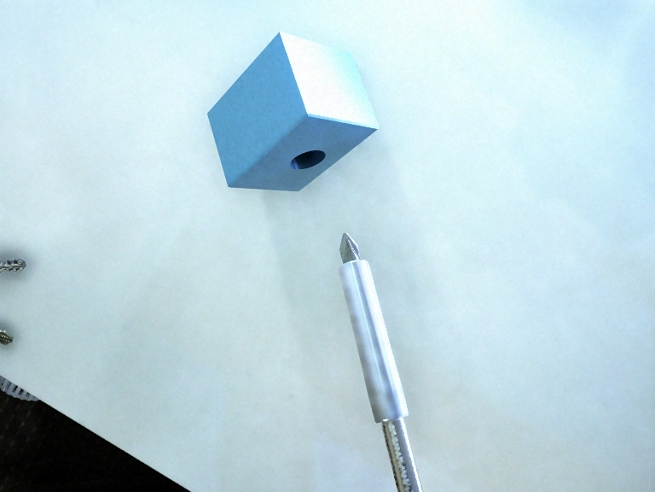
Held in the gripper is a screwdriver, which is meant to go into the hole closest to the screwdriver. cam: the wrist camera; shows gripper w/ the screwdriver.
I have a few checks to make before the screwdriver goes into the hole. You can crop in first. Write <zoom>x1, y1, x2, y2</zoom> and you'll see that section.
<zoom>220, 120, 470, 370</zoom>
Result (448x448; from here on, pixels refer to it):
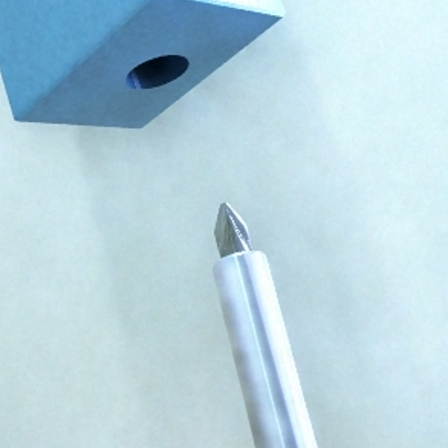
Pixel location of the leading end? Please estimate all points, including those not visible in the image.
(223, 203)
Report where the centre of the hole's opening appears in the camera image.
(157, 72)
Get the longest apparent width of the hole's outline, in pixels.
67 px
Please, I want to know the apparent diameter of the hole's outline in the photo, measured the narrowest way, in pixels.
28 px
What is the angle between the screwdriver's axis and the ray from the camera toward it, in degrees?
71°
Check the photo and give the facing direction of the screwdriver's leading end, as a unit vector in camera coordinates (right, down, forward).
[-0.22, -0.92, 0.31]
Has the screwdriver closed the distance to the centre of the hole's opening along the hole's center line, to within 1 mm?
No
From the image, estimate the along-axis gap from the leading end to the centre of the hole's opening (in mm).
27 mm
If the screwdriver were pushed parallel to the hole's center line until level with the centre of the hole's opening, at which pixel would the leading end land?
(178, 71)
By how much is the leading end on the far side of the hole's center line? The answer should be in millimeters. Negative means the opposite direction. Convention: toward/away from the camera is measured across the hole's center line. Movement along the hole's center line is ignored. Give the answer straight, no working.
3
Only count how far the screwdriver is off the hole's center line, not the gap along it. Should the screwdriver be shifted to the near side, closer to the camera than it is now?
Yes
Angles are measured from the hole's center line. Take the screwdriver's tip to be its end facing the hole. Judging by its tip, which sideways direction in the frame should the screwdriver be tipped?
Left
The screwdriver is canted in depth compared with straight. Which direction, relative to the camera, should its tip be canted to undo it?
Toward the camera
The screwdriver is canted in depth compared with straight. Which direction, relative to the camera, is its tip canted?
Away from the camera
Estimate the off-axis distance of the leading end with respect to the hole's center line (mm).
5 mm
